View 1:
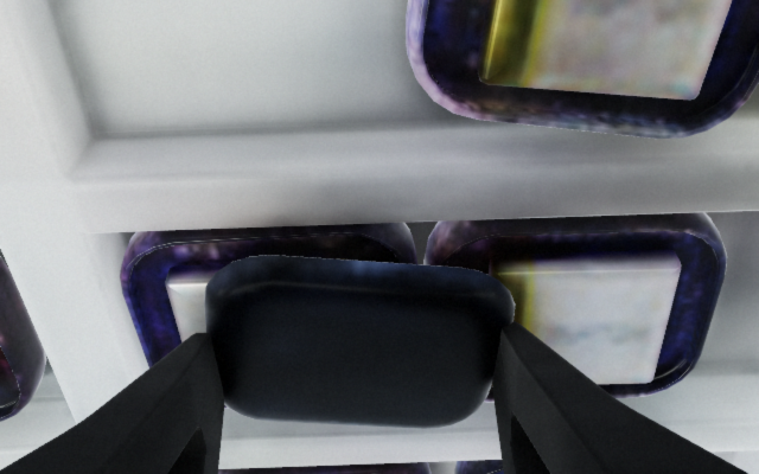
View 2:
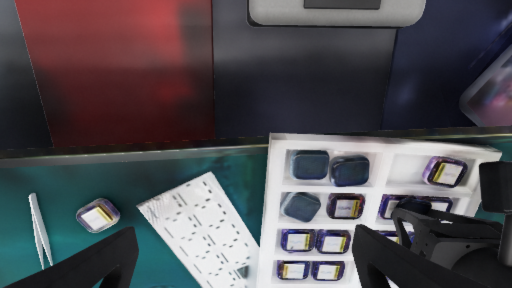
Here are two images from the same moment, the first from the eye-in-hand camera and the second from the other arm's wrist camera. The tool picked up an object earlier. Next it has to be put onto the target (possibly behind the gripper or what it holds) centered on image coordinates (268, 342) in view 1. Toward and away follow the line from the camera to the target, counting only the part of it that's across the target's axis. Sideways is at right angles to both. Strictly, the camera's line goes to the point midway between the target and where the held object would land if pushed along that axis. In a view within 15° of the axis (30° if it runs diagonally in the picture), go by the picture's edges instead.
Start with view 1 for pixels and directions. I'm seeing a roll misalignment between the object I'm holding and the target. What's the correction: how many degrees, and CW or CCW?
9° CCW
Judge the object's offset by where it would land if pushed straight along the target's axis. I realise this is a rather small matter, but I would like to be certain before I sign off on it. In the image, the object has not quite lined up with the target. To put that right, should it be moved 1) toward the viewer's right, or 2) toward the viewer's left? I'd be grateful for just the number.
2
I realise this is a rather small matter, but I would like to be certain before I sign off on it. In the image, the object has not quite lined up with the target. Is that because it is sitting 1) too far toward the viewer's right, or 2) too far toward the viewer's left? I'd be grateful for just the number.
1
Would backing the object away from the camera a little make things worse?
No
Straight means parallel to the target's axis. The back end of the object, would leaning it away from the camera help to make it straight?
No
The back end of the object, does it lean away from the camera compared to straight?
Yes
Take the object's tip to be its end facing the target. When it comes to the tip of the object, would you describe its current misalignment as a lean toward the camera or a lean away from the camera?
Toward
